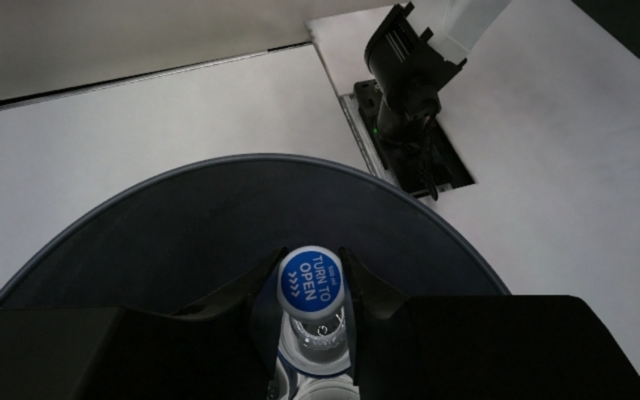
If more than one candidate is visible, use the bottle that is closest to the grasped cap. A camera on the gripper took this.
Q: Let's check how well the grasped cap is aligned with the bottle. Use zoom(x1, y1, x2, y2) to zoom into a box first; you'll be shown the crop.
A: zoom(220, 190, 400, 370)
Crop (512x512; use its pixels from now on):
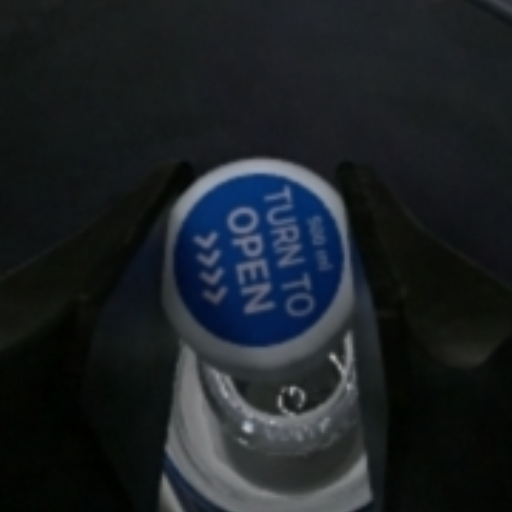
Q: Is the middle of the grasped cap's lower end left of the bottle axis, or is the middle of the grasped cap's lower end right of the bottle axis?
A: Left
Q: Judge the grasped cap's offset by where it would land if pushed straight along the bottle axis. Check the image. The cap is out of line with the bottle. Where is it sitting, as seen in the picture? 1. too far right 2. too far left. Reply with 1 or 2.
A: 2
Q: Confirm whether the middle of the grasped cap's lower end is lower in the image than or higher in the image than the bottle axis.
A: Higher
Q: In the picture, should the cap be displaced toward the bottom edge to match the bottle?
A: Yes
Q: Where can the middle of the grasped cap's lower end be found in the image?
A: x=265, y=278
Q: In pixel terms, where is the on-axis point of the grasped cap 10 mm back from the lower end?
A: x=261, y=265
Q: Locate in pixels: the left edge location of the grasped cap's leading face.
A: x=168, y=278
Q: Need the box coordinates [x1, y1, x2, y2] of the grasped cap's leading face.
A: [169, 183, 362, 383]
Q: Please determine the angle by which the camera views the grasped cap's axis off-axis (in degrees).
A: 11
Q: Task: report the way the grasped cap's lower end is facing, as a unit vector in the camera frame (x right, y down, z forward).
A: [0.04, 0.46, 0.89]
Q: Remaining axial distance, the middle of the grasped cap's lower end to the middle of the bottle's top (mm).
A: Unclear when looking along the axis: about 0 to 6 mm. A side view would settle it.
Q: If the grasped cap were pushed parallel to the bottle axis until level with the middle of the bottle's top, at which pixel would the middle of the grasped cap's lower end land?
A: x=265, y=280
